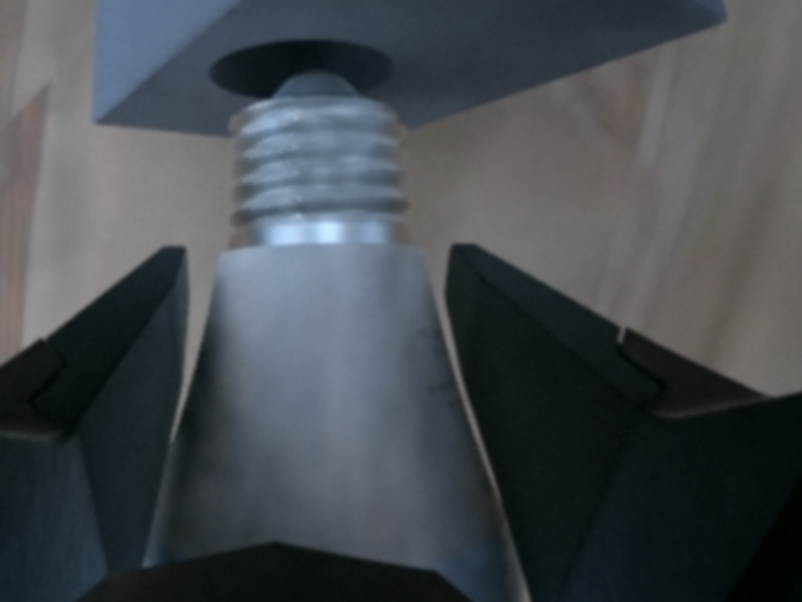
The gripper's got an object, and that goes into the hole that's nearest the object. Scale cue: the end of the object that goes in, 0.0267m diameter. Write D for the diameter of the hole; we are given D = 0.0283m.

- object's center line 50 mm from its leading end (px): [323, 411]
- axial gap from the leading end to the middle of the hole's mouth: 0 mm

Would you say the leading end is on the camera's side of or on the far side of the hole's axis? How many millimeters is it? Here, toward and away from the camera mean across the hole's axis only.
far side, 1 mm

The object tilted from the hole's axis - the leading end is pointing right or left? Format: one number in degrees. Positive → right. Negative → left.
0

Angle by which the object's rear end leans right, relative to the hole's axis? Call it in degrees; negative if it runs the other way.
0
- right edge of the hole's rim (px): [394, 70]
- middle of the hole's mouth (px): [302, 73]

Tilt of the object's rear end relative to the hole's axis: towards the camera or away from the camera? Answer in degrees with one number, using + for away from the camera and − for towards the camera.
-1
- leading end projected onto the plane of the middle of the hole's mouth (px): [315, 74]
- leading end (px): [315, 75]
